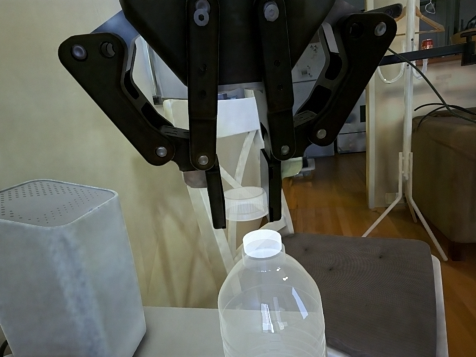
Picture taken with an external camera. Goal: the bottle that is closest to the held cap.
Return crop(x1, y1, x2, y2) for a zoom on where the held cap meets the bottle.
crop(190, 190, 300, 300)
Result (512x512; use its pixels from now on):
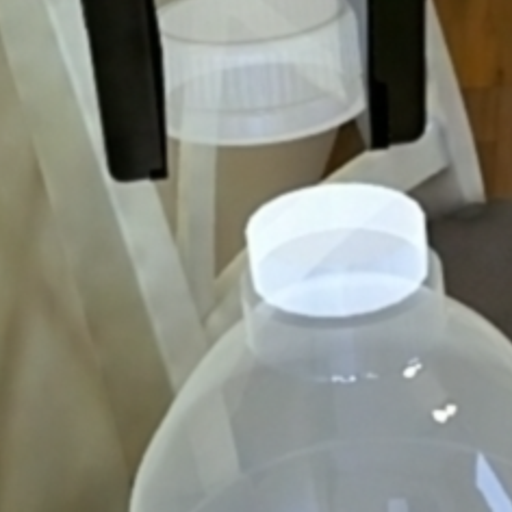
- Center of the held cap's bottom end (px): (258, 100)
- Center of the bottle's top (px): (334, 221)
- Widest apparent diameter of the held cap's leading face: 226 px
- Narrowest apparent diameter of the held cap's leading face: 82 px
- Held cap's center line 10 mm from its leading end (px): (250, 23)
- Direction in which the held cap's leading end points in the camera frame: [0.10, 0.96, 0.24]
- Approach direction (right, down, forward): [0.12, 0.96, 0.25]
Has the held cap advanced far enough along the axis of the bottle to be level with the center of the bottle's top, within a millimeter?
No
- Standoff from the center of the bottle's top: 15.3 mm
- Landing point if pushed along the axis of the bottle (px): (272, 213)
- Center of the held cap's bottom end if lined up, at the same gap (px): (322, 105)
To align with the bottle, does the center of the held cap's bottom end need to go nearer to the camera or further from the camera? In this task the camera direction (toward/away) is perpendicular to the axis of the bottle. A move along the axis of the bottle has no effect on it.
Nearer
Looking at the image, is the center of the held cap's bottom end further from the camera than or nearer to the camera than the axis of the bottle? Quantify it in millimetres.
3.9 mm further
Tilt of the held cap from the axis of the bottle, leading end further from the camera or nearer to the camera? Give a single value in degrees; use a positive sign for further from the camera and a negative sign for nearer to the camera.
-0.4
